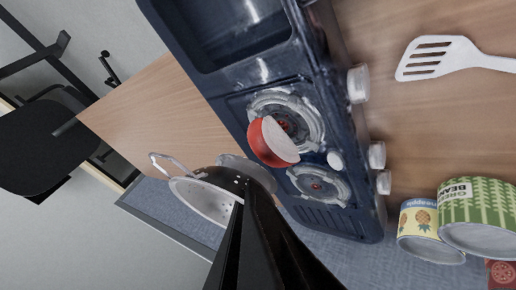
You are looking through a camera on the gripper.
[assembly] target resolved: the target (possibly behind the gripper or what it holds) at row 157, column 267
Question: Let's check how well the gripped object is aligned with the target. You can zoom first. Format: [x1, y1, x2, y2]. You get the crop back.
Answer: [180, 130, 300, 250]
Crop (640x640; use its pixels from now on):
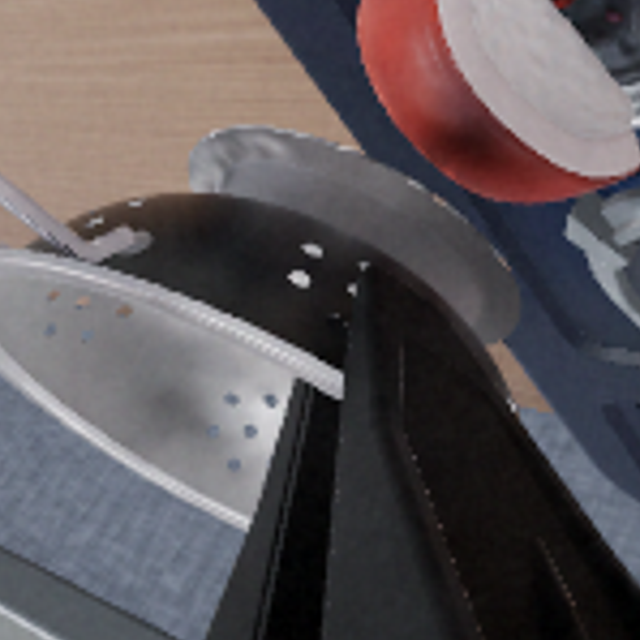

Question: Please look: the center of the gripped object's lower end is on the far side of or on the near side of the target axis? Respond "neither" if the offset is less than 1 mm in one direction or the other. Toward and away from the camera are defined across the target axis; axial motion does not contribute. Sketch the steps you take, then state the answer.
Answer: Leading end at [351, 242], target at [464, 148]
Gap along the axis ≈ 25.4 mm
Pushed straight on, it lands at [421, 130]
Its miss has a component of 7.0 px to the far side
Scale that way ≈ 2.88 px/mm
Offset = 7.0 / 2.88 = 2.4 mm
Answer: far side

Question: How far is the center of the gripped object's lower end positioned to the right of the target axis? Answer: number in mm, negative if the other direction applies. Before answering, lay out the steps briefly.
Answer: Leading end at [351, 242], target at [464, 148]
Gap along the axis ≈ 25.4 mm
Pushed straight on, it lands at [421, 130]
Its miss has a component of 46.2 px left
Scale that way ≈ 5.67 px/mm
Offset = 46.2 / 5.67 = 8.1 mm
Answer: -8.1

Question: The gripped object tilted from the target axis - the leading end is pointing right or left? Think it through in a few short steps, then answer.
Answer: Leading end at [351, 242]
30 mm back along its center line: [266, 405]
If it were straight, that would be at [253, 398]
The difference has a component of 15.0 px right
At about 6.63 px/mm, that's 15.0 / 6.63 = 2.3 mm
Its back end leans asin(2.3 / 30) = 4° that way, so its leading end points left
Answer: left
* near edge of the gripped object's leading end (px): [393, 164]
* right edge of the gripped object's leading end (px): [512, 328]
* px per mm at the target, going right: 5.7
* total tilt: 4°
